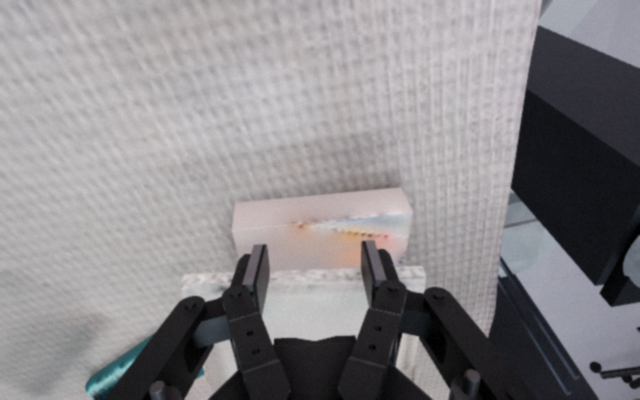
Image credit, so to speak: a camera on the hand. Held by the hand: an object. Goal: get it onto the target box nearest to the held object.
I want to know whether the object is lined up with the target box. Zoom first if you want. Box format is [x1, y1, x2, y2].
[100, 30, 470, 400]
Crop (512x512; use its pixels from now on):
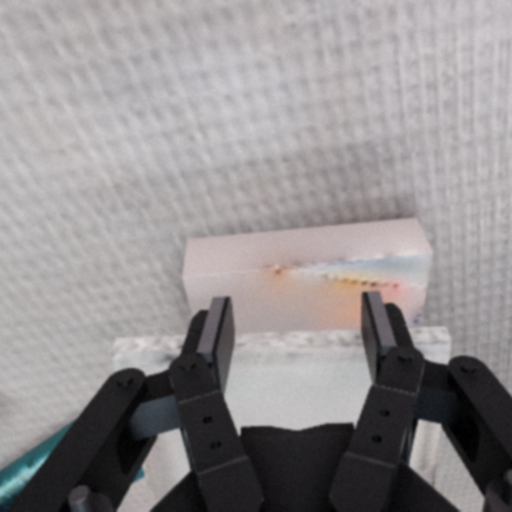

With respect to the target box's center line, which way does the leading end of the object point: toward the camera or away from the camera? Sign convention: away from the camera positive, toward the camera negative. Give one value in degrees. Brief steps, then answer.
Leading end at (289,412)
10 mm back along its center line: (289,430)
If it were straight, that would be at (290,431)
The difference has a component of 1.7 px toward the camera
At about 1.2 px/mm, that's 1.7 / 1.2 = 1.4 mm
Its rear end leans asin(1.4 / 10) = 8° that way, so its leading end points away from the camera
Answer: 8

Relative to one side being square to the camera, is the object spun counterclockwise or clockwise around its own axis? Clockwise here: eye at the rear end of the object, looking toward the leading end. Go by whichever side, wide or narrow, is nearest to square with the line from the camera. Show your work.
Across its leading end, its midline runs from (137,416) to (440,408)
Square to the camera, that would run from (136,412) to (439,412)
So it's rolled about 2° counterclockwise
Answer: Counterclockwise

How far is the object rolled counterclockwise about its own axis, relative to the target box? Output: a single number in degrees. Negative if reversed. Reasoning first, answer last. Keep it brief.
Across its leading end, its midline runs from (137,416) to (440,408)
Matched to the target box, that would run from (138,418) to (440,406)
So it's rolled about 1° clockwise
Answer: -1

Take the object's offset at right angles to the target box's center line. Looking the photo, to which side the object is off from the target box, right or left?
Left

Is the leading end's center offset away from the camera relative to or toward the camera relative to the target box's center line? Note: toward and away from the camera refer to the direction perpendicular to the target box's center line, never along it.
Away

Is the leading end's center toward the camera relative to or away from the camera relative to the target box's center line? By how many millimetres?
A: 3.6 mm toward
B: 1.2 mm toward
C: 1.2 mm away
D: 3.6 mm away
D

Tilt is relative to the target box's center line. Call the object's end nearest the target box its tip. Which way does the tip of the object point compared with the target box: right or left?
Right
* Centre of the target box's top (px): (311,330)
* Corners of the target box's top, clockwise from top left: (180,276), (434,252), (414,373), (210,394)
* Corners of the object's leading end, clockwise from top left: (114,333), (453,324), (428,475), (155,483)
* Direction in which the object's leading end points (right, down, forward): [-0.02, -0.51, 0.86]
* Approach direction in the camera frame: [-0.10, -0.62, 0.78]
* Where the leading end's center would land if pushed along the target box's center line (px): (282,338)
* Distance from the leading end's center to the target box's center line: 16.5 mm
